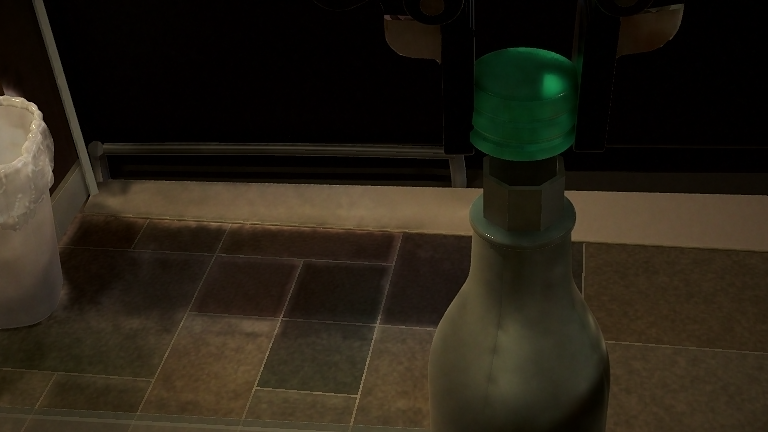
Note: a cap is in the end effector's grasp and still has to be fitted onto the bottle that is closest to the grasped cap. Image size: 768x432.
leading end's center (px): (520, 131)
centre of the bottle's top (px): (523, 166)
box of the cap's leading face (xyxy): [465, 103, 576, 161]
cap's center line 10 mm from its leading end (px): (522, 93)
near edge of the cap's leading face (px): (520, 162)
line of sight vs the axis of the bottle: 56°
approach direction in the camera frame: [0.06, 0.80, 0.59]
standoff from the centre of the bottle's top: 0.9 cm
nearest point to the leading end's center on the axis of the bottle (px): (524, 134)
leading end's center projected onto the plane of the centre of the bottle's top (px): (520, 163)

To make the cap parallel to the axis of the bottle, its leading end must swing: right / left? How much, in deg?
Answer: 1° right

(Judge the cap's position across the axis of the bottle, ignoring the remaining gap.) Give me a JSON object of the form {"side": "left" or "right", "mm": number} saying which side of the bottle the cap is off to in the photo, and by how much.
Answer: {"side": "left", "mm": 1}

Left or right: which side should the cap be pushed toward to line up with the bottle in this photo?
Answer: right

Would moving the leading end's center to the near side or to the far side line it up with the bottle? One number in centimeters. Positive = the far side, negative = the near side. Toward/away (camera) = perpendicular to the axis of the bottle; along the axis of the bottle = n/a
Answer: -0.2

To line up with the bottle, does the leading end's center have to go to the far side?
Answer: no
